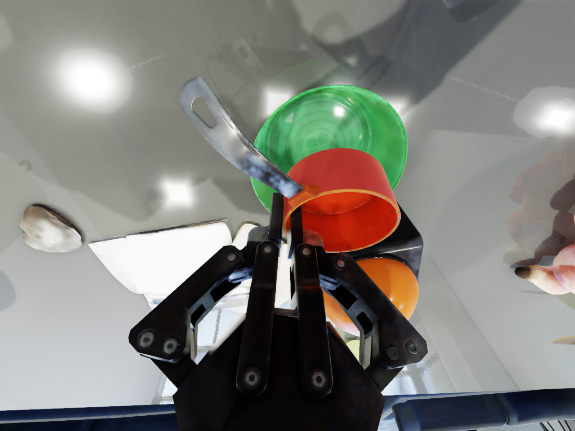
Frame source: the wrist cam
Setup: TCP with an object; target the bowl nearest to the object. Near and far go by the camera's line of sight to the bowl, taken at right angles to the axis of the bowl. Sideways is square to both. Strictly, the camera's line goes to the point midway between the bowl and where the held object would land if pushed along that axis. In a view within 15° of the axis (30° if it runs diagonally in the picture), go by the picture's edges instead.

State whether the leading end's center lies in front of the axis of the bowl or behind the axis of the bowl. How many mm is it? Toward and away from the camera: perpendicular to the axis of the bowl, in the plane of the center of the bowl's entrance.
Behind, 0.7 mm
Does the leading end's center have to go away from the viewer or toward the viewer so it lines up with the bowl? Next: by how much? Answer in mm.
Toward, 0.7 mm
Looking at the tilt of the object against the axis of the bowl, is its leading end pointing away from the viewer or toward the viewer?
Toward
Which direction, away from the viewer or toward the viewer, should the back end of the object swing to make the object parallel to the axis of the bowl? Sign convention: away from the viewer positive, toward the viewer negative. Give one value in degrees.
-15
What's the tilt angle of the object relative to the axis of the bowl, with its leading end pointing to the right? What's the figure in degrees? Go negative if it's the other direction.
8
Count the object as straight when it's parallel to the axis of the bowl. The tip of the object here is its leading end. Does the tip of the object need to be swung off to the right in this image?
No.
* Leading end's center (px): (330, 183)
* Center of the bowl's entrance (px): (327, 171)
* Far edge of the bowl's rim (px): (346, 223)
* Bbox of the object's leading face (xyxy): [284, 146, 380, 210]
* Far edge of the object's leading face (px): (341, 208)
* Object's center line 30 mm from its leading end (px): (336, 218)
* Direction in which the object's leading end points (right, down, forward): [-0.02, -0.83, 0.55]
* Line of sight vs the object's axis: 50 degrees
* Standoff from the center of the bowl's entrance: 15.4 mm
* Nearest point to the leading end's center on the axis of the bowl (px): (331, 182)
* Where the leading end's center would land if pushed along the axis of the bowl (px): (326, 172)
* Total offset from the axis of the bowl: 1.3 mm
